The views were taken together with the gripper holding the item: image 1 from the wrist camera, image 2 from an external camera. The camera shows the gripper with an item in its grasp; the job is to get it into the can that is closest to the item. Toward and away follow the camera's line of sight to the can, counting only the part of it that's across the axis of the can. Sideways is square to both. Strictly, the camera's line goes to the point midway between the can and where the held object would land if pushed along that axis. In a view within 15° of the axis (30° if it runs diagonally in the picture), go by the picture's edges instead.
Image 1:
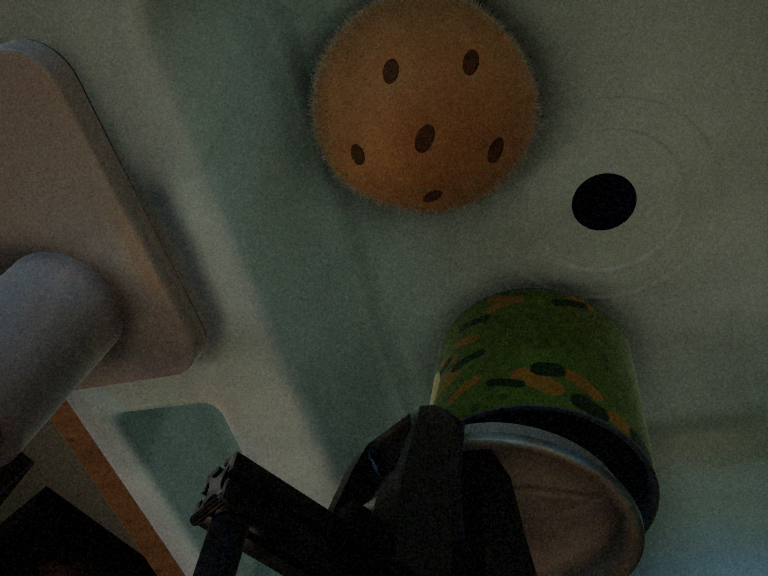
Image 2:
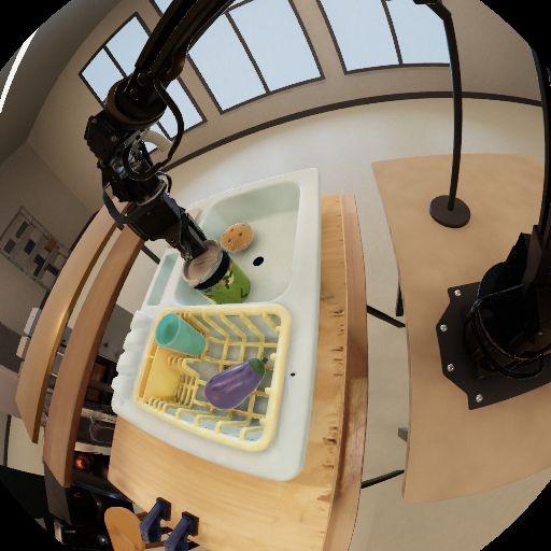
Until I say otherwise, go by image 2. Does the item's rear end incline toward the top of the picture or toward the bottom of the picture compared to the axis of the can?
down
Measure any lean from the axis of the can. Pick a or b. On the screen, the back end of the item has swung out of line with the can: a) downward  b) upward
a
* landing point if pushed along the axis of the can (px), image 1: x=509, y=487
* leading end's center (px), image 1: x=508, y=505
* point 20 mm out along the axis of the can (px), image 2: x=200, y=259
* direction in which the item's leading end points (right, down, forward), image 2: [0.43, 0.51, 0.74]
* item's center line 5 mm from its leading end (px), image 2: x=201, y=262
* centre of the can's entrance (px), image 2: x=209, y=269
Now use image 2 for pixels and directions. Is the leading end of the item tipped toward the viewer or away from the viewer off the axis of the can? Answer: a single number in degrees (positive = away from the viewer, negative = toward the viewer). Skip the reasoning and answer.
-1
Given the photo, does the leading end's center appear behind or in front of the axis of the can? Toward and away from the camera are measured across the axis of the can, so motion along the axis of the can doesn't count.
behind
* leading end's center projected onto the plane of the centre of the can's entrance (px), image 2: x=207, y=266
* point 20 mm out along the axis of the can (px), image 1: x=535, y=559
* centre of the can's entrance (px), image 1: x=534, y=496
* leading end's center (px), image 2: x=204, y=264
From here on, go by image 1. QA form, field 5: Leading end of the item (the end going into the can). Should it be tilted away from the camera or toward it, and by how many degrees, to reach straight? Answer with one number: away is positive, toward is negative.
2°
